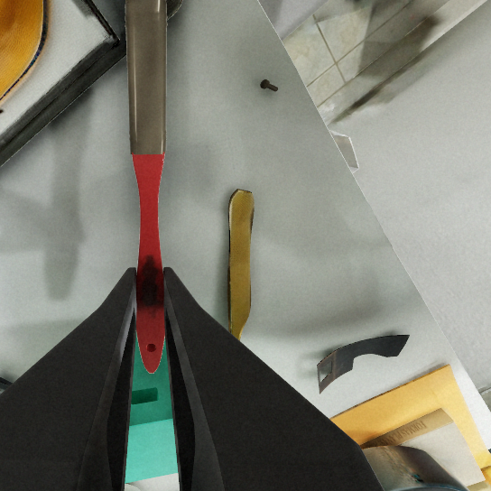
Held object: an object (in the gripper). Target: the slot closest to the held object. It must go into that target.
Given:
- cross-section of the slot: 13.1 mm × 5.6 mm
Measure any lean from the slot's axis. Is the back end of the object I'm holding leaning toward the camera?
No.
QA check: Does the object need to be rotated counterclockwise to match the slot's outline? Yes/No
Yes
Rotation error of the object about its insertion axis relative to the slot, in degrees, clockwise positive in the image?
+7.6
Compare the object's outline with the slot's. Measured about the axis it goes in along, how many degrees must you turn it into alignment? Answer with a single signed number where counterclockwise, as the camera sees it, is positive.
+7.6 degrees
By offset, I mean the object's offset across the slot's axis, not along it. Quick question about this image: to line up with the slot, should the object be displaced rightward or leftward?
It should be displaced leftward.
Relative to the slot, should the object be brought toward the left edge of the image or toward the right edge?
It should be brought toward the left edge.
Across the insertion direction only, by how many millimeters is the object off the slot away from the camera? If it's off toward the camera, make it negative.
+2 mm
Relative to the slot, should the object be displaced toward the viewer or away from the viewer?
Toward the viewer
